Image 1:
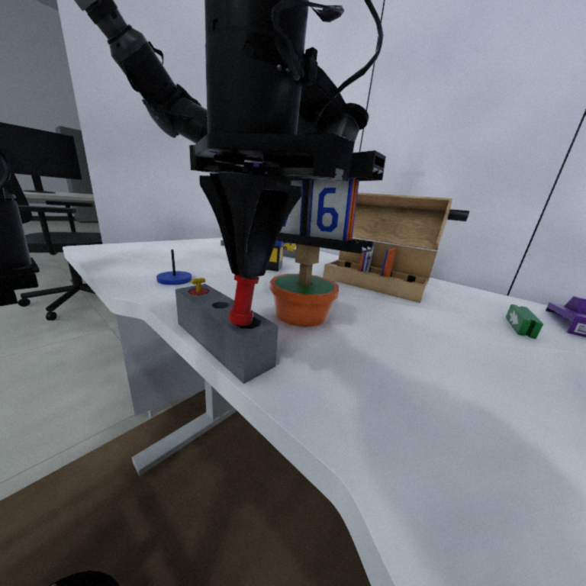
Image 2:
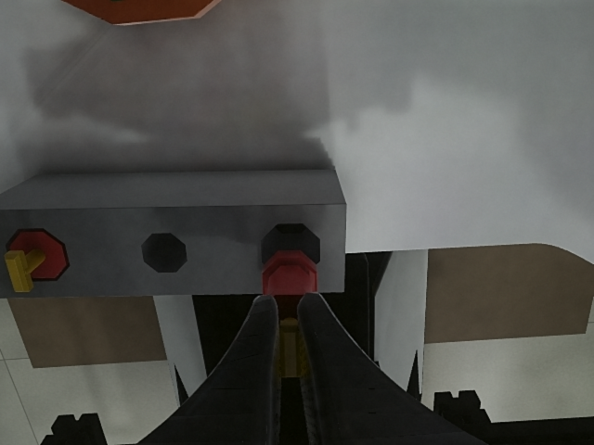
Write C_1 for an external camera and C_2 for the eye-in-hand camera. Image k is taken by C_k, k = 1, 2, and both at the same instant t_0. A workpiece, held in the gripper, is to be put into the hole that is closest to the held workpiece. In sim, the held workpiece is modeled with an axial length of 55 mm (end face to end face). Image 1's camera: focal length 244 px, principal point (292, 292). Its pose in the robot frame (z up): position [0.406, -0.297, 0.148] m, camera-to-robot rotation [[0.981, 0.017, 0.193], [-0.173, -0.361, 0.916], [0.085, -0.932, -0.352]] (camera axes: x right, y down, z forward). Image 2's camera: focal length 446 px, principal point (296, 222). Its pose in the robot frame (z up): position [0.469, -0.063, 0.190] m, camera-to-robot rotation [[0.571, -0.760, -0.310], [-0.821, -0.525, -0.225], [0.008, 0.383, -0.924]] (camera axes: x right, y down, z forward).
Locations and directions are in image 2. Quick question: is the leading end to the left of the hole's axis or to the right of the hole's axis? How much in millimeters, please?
0 mm
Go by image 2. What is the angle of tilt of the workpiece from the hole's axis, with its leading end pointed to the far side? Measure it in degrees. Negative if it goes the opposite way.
+8
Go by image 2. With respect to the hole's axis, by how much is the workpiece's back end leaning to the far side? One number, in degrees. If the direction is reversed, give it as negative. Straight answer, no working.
-8
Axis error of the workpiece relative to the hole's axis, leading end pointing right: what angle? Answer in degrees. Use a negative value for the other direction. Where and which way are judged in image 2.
0
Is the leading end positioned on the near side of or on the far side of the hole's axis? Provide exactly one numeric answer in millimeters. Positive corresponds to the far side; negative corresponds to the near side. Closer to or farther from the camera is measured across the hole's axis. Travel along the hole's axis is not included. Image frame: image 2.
+8
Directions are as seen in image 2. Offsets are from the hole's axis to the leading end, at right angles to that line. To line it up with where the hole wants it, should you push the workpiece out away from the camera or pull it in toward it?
Pull in
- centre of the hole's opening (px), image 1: (248, 322)
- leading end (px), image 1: (240, 321)
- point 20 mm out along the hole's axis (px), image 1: (248, 301)
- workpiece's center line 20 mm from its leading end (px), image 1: (243, 299)
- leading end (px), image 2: (289, 274)
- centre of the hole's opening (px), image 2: (290, 250)
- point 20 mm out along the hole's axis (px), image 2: (290, 278)
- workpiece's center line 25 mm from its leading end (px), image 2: (289, 303)
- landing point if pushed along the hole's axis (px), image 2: (289, 269)
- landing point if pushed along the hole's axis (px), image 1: (240, 324)
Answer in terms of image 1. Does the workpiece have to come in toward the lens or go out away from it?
out
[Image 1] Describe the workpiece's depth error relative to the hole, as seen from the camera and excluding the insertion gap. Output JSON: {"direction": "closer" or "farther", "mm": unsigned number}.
{"direction": "closer", "mm": 4}
